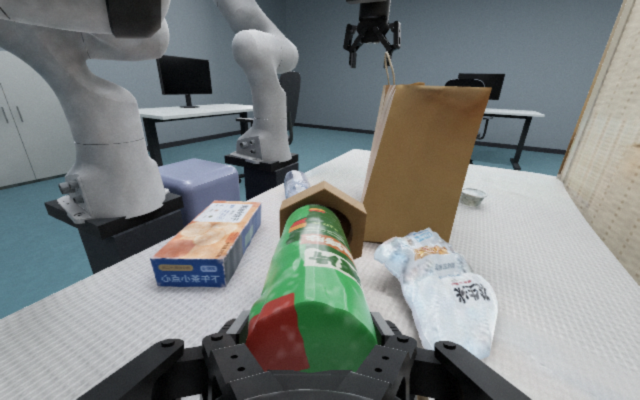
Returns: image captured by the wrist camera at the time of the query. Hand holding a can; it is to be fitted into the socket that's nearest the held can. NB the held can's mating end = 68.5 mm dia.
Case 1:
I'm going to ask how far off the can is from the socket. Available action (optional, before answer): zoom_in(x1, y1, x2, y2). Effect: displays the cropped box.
zoom_in(180, 60, 520, 400)
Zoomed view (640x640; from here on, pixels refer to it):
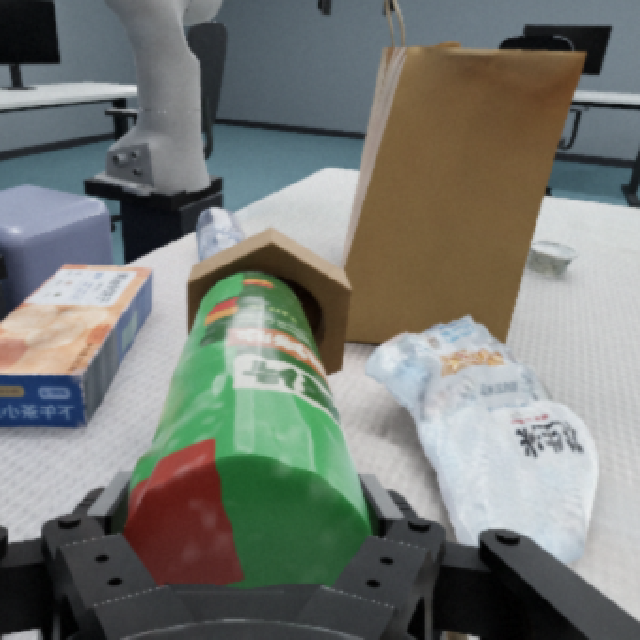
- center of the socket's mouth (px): (267, 328)
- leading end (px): (250, 324)
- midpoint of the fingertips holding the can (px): (246, 504)
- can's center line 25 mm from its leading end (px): (250, 337)
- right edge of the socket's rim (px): (325, 329)
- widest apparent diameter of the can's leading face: 110 px
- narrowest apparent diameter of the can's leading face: 104 px
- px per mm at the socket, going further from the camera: 1.4
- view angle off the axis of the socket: 30°
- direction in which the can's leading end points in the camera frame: [-0.02, -0.20, 0.98]
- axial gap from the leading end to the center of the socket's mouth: 8.0 mm
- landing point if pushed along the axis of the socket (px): (250, 318)
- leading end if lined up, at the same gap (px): (267, 334)

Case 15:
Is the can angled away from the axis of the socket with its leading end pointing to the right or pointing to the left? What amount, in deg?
1° left

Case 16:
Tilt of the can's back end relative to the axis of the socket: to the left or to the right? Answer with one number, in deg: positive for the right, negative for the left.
1

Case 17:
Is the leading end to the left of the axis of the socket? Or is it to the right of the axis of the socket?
left

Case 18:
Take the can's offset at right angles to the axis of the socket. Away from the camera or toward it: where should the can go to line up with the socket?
Away from it

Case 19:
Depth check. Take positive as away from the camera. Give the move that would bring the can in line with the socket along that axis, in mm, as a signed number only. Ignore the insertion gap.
+7.3

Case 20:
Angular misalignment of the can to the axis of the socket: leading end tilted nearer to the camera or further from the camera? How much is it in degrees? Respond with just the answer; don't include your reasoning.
11° further

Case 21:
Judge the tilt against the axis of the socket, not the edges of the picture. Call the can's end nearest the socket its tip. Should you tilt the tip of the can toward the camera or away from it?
toward
